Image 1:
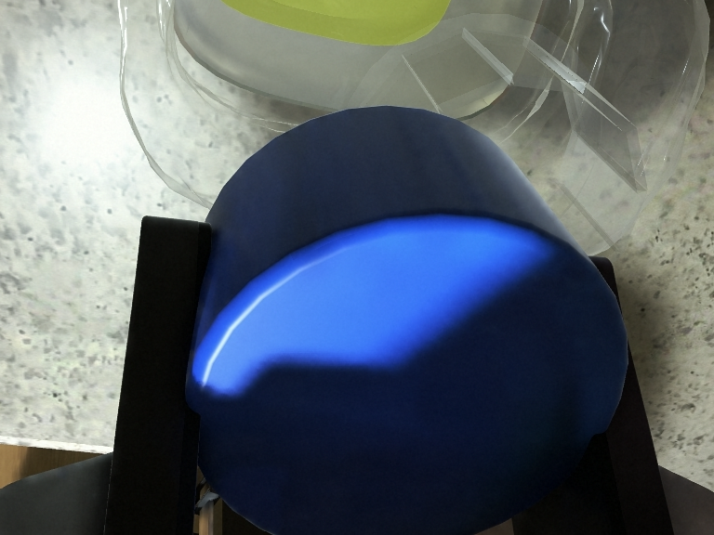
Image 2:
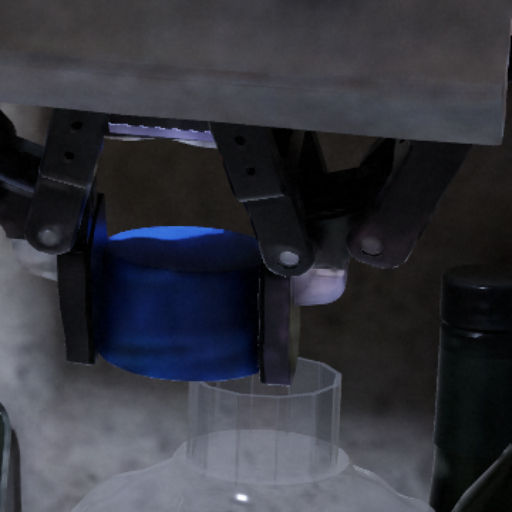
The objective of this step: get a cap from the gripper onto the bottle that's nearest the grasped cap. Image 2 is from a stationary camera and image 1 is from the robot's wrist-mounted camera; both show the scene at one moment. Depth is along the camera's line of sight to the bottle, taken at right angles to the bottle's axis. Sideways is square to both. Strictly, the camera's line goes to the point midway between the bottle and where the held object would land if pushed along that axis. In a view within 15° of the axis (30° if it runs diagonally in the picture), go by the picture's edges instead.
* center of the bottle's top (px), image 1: (511, 212)
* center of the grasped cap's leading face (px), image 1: (371, 266)
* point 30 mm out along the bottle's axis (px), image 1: (610, 357)
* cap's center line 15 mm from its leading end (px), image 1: (394, 342)
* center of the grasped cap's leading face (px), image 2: (186, 355)
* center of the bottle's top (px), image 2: (265, 374)
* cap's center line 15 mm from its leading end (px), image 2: (189, 294)
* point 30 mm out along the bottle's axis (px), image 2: (270, 252)
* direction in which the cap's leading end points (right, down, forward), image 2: [-0.03, 0.97, 0.26]
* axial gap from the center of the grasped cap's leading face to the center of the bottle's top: 5.3 mm
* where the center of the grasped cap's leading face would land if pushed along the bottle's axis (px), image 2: (185, 377)
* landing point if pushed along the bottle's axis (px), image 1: (365, 245)
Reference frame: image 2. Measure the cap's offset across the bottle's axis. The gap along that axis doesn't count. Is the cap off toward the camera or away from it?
toward
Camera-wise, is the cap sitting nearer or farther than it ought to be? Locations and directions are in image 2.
nearer
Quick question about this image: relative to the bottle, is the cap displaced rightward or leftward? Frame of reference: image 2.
It's displaced leftward.
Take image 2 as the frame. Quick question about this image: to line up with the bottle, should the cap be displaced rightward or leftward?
It should be displaced rightward.
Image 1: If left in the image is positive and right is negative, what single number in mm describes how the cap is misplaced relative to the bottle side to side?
+18.7 mm
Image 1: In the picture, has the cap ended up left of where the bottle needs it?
Yes
